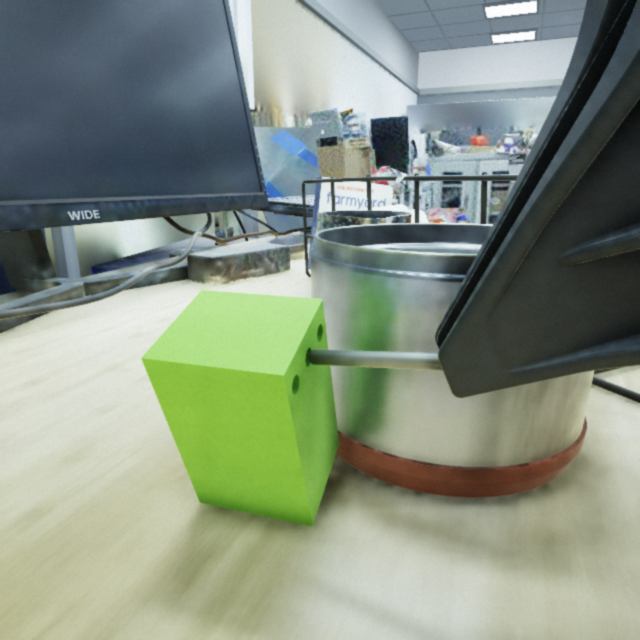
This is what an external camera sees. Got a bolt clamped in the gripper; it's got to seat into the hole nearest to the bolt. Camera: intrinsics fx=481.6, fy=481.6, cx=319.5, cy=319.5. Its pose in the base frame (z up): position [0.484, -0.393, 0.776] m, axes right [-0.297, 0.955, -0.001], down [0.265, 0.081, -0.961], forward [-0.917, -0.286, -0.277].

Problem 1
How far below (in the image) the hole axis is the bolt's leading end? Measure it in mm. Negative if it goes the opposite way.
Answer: -0.1
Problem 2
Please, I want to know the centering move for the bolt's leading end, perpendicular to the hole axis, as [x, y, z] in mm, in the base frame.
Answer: [-0.3, 0.0, -0.3]
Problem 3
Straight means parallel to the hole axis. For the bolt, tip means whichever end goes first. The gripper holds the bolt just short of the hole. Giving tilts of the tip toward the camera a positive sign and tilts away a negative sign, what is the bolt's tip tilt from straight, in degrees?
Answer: -13°
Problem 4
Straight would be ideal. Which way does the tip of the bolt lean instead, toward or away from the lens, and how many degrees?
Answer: Away from the lens, 13°
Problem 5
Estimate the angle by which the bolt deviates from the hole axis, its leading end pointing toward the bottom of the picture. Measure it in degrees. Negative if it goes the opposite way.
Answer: 4
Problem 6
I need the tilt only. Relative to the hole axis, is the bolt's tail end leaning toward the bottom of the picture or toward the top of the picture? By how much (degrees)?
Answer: Up, 4 deg
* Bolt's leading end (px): [310, 357]
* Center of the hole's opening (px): [308, 357]
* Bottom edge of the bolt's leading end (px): [310, 364]
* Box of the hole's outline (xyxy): [305, 347, 311, 367]
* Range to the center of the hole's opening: 13.7 cm
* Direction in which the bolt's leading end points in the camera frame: [-0.87, 0.01, 0.49]
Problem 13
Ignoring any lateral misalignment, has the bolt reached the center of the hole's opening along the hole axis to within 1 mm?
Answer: Yes
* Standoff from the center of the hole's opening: 0.7 mm
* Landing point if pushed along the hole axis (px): [308, 356]
